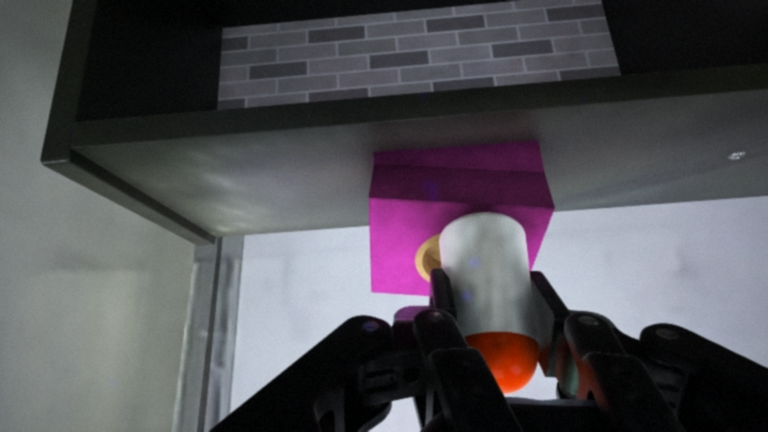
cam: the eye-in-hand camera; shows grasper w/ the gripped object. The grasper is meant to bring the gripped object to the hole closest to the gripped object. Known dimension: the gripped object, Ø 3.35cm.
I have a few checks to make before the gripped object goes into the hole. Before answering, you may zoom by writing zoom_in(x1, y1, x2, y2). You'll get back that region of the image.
zoom_in(280, 82, 630, 432)
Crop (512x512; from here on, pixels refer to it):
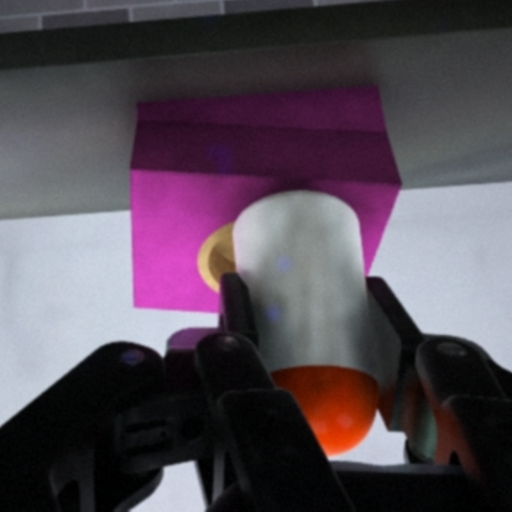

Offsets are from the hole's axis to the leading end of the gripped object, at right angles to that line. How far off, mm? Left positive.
-8.6 mm

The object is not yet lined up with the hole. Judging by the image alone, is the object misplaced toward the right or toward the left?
Toward the right

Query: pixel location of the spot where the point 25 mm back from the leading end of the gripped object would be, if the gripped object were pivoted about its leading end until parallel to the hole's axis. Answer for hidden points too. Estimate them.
[301, 296]

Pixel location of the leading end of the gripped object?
[293, 222]

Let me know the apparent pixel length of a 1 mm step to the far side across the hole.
2.1

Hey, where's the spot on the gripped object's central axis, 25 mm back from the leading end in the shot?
[302, 305]

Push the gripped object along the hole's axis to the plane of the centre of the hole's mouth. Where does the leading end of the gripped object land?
[291, 205]

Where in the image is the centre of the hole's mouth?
[267, 263]

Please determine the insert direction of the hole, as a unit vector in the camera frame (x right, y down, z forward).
[0.08, -0.69, 0.72]

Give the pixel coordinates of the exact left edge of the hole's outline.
[208, 267]

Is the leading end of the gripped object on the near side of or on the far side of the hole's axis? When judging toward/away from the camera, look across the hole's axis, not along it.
near side

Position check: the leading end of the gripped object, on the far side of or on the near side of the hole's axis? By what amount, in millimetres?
24.5 mm to the near side

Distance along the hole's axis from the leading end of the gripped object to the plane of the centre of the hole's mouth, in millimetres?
6.6 mm

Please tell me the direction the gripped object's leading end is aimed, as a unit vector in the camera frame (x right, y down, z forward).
[0.04, -0.80, 0.60]

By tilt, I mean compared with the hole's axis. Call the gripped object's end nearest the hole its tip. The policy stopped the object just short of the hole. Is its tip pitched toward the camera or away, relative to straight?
Its tip is pitched toward the camera.

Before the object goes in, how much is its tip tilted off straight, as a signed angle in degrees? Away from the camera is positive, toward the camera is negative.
-9°

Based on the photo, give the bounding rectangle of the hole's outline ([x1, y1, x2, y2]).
[208, 223, 327, 299]
